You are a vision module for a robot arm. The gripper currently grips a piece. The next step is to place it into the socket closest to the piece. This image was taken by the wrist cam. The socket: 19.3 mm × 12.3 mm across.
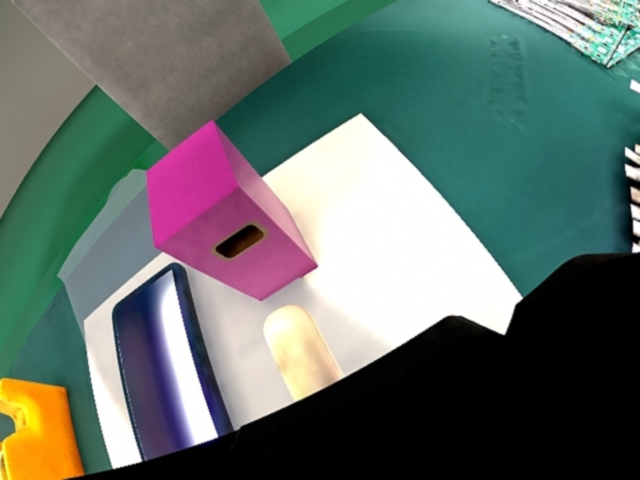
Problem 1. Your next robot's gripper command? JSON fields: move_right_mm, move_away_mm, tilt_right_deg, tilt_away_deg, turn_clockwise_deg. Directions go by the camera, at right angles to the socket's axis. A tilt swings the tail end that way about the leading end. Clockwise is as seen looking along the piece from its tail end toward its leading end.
{"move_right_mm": -4.6, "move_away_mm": 1.6, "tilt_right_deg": -1, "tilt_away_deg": 0, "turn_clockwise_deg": -5}

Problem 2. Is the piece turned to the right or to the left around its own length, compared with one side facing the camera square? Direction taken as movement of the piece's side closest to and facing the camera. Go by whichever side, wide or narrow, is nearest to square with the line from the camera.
Left

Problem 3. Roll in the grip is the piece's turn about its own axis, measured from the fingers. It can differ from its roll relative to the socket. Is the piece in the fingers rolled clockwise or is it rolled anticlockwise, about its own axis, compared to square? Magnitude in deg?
Clockwise, 1°
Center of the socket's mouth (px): [239, 242]
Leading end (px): [281, 310]
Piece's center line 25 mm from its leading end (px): [313, 376]
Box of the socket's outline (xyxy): [212, 222, 266, 259]
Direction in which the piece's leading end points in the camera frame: [-0.44, -0.74, 0.51]
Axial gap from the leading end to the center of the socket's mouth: 0.0343 m
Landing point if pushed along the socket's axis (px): [249, 235]
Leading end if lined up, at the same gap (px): [270, 317]
